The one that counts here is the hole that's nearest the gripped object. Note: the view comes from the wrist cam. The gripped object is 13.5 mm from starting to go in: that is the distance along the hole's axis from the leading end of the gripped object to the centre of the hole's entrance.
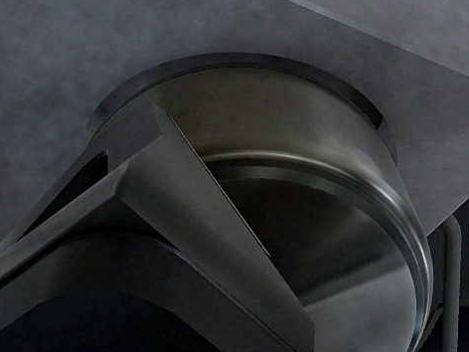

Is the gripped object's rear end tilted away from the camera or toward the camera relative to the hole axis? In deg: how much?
Toward, 21°
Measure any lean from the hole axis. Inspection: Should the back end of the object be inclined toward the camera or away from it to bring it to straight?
The back end should be inclined 21° away from the camera.
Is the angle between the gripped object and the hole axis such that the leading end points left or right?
Left
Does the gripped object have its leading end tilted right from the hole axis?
No
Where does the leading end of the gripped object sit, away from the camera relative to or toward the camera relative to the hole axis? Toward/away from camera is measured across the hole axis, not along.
Toward
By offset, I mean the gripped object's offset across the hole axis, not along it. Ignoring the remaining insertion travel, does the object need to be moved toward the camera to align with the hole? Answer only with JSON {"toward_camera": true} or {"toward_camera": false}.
{"toward_camera": false}
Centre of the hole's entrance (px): (241, 172)
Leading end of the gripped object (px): (239, 215)
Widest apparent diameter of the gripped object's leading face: 327 px
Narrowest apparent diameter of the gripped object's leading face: 277 px
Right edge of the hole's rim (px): (394, 178)
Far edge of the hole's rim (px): (238, 260)
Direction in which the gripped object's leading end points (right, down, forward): [-0.12, -0.51, 0.85]
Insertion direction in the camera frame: [-0.03, -0.78, 0.62]
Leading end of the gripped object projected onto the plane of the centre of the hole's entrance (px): (241, 169)
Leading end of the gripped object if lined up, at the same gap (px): (240, 219)
